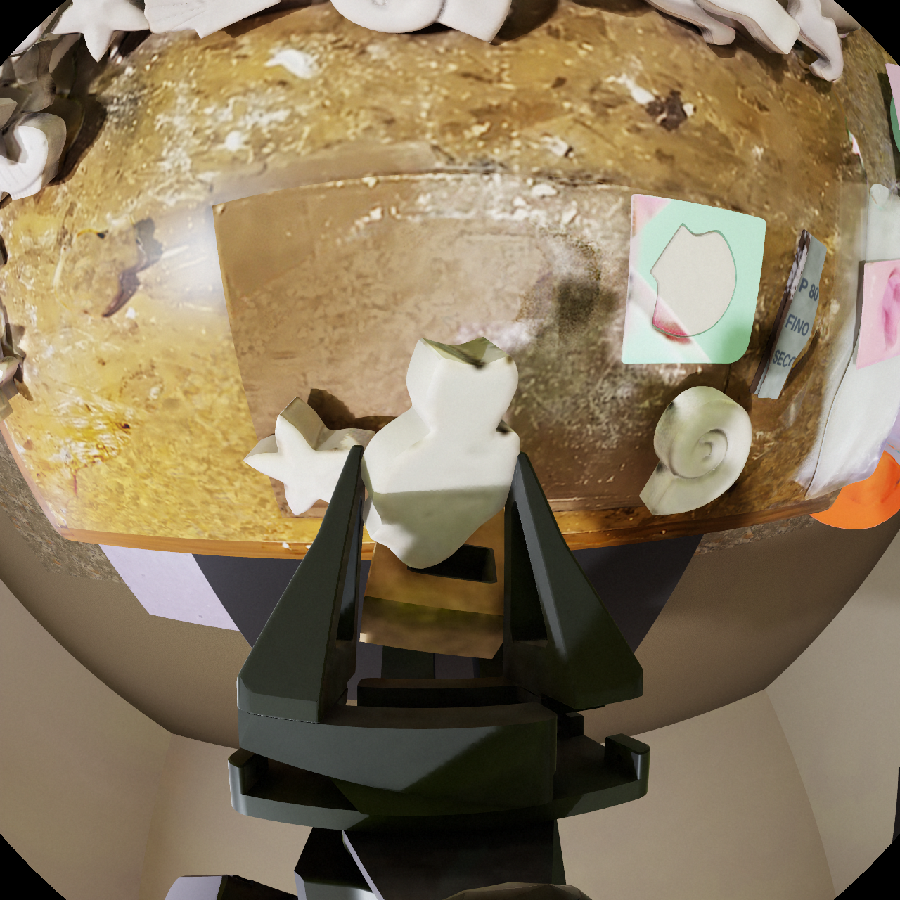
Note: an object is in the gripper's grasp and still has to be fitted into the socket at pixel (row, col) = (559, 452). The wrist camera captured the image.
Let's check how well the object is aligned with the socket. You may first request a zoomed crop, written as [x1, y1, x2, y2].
[250, 270, 680, 700]
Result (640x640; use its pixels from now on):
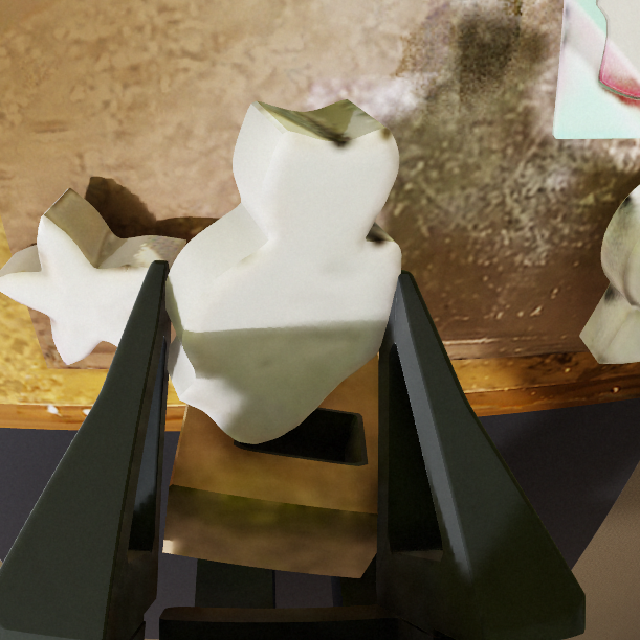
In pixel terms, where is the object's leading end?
(249, 423)
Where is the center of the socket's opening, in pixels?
(300, 430)
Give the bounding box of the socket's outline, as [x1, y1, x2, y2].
[235, 396, 362, 464]
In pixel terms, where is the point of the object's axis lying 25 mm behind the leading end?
(268, 351)
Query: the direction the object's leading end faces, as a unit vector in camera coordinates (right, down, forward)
[-0.22, 0.81, 0.55]
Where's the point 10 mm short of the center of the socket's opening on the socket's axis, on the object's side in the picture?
(309, 404)
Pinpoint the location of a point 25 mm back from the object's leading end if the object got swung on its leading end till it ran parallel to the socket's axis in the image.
(267, 349)
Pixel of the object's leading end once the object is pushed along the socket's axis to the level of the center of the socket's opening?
(246, 433)
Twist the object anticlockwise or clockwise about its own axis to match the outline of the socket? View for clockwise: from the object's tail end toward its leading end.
clockwise
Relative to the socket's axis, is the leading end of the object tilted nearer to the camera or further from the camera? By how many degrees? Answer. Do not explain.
1° further
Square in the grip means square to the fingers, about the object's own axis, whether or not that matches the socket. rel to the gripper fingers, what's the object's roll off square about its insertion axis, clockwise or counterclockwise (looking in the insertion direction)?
counterclockwise
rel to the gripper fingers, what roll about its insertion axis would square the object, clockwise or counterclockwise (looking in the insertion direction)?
clockwise
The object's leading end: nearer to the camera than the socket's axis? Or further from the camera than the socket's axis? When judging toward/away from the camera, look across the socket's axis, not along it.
nearer
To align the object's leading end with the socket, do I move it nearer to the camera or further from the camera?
further
